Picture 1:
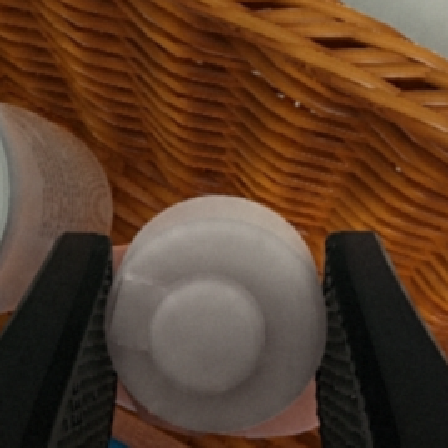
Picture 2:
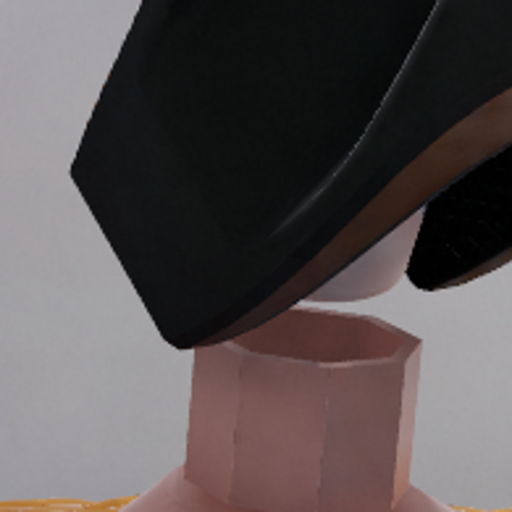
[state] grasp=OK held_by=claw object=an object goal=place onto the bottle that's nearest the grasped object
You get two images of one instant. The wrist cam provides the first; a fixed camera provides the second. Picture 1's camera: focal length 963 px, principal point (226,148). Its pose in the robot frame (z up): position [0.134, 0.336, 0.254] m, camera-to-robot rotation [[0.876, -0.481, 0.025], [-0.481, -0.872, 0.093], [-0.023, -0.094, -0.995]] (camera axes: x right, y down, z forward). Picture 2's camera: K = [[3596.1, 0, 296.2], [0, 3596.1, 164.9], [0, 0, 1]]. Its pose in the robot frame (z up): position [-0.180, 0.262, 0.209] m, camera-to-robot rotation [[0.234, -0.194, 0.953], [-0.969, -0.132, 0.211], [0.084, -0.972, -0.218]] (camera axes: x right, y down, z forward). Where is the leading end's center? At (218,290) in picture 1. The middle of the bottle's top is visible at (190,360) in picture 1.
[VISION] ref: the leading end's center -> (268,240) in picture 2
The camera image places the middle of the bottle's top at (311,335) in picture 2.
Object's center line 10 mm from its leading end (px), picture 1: (216,316)
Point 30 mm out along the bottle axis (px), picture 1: (172,398)
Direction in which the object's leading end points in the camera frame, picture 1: [0.02, -0.16, 0.99]
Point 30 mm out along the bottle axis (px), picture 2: (340,1)
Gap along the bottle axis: 6.0 mm
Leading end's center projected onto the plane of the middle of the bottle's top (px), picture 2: (262,304)
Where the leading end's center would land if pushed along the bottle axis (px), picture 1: (220,288)
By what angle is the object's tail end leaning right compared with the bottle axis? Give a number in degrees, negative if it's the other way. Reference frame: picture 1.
0
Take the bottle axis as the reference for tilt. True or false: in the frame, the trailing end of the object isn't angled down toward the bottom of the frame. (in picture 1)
False
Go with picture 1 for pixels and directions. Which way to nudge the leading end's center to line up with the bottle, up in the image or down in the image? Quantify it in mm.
9.5 mm down
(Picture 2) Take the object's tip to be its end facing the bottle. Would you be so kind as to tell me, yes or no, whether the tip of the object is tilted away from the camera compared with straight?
Yes
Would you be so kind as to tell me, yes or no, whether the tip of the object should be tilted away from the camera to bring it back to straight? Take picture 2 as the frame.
No
